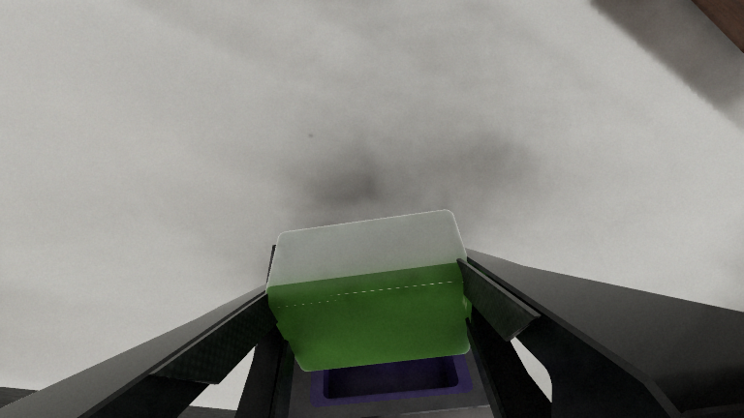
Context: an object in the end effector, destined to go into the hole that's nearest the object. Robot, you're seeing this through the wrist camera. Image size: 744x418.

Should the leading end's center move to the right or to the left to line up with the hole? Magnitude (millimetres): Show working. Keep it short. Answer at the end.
Leading end at [382, 327], hole at [388, 358]
Gap along the axis ≈ 36.9 mm
Pushed straight in, it lands at [383, 376]
Its miss has a component of 5.0 px to the left
Scale that way ≈ 2.46 px/mm
Offset = 5.0 / 2.46 = 2.0 mm
Final answer: Right, 2.0 mm
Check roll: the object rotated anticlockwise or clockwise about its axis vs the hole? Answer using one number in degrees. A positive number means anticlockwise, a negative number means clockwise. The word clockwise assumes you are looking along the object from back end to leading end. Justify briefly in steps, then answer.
Across its leading end, its midline runs from [306, 336] to [460, 318]
Matched to the hole, that would run from [306, 339] to [459, 315]
So it's rolled about 2° clockwise
Final answer: -2
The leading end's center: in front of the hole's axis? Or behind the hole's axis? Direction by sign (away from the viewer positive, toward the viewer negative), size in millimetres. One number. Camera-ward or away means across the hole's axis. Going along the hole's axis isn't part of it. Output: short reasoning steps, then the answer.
Leading end at [382, 327], hole at [388, 358]
Gap along the axis ≈ 36.9 mm
Pushed straight in, it lands at [383, 376]
Its miss has a component of 18.6 px toward the viewer
Scale that way ≈ 2.43 px/mm
Offset = 18.6 / 2.43 = 7.7 mm
Final answer: -7.7
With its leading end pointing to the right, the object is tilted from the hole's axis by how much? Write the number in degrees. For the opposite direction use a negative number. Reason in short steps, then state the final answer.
Leading end at [382, 327]
30 mm back along its center line: [368, 268]
If it were straight, that would be at [381, 269]
The difference has a component of 13.0 px to the left
At about 3.6 px/mm, that's 13.0 / 3.6 = 3.6 mm
Its back end leans asin(3.6 / 30) = 7° that way, so its leading end points to the right
Final answer: 7
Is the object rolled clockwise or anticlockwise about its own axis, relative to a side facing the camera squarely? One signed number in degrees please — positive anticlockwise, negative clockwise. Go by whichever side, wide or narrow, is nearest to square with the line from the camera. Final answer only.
-8
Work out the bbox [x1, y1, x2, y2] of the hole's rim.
[322, 322, 460, 399]
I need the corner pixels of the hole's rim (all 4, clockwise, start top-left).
[324, 333], [443, 322], [460, 386], [322, 399]
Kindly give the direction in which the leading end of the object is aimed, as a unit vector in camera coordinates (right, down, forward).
[0.15, 0.76, 0.64]
